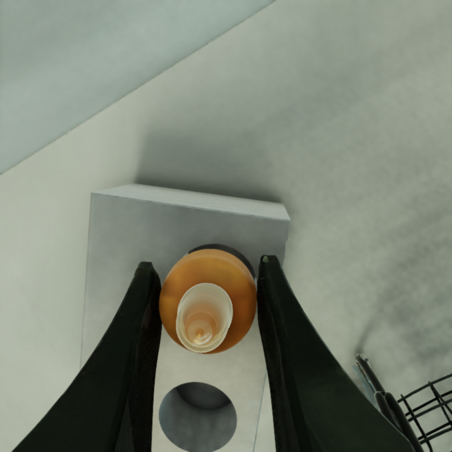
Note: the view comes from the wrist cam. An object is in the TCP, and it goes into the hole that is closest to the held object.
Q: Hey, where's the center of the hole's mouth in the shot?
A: (214, 285)
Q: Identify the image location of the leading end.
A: (209, 295)
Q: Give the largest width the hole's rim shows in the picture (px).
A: 84 px
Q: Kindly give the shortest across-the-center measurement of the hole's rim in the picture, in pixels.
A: 80 px
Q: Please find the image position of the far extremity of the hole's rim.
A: (200, 322)
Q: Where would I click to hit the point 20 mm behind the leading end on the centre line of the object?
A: (206, 304)
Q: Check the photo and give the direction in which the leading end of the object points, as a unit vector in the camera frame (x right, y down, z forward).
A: [0.02, 0.04, 1.00]
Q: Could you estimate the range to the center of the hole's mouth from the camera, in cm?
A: 15.9 cm
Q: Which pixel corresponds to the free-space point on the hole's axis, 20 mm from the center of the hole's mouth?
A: (207, 303)
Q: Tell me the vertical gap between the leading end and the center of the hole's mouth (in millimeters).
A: 17 mm
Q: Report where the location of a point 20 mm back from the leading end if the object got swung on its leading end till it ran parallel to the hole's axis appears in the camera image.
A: (201, 317)
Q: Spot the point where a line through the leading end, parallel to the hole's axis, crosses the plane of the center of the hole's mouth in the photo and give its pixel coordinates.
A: (215, 280)
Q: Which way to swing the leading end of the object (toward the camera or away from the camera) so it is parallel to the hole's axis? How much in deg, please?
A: Toward, 13 deg
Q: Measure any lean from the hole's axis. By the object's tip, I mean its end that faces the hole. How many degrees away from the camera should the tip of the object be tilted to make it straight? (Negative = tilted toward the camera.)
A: -13°
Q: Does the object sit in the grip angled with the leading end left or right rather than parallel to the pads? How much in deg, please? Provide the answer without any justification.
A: Right, 2 deg
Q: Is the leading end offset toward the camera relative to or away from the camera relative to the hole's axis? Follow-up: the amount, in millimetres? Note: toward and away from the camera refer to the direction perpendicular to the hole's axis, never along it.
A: Toward, 2 mm
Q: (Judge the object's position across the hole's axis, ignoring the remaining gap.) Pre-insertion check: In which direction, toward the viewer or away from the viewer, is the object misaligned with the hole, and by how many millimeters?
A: Toward the viewer, 2 mm
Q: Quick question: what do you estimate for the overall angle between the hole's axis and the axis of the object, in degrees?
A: 13 deg
